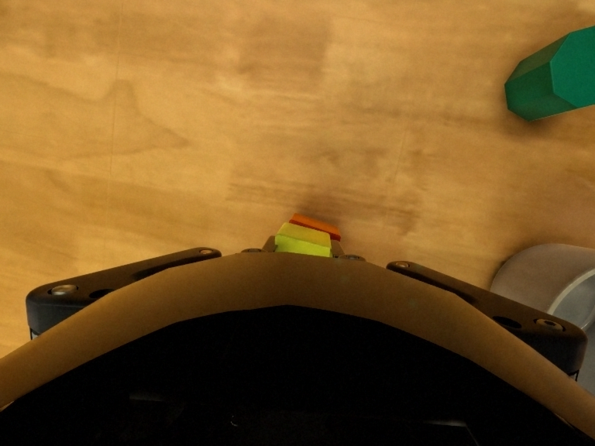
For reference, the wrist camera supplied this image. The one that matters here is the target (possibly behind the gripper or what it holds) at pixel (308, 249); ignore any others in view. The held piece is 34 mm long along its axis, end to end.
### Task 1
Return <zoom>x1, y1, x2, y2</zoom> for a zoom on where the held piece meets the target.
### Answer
<zoom>240, 190, 360, 310</zoom>
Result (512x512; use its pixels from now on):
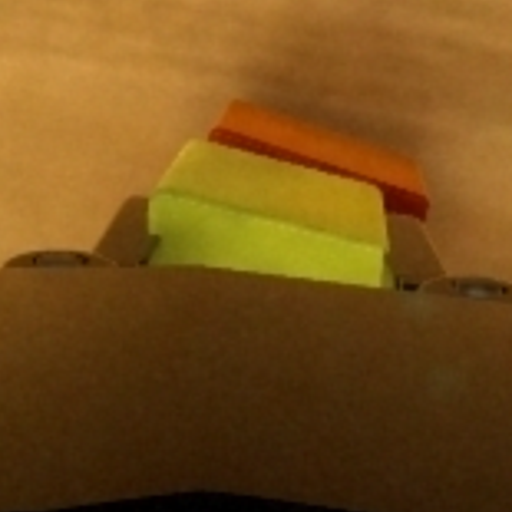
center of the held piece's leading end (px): (277, 259)
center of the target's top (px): (289, 254)
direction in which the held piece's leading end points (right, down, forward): [0.07, -0.17, 0.98]
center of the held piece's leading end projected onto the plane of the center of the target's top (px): (278, 256)
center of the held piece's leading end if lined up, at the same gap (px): (289, 257)
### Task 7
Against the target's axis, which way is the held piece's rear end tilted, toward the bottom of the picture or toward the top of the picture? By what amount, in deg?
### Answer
1 degree down
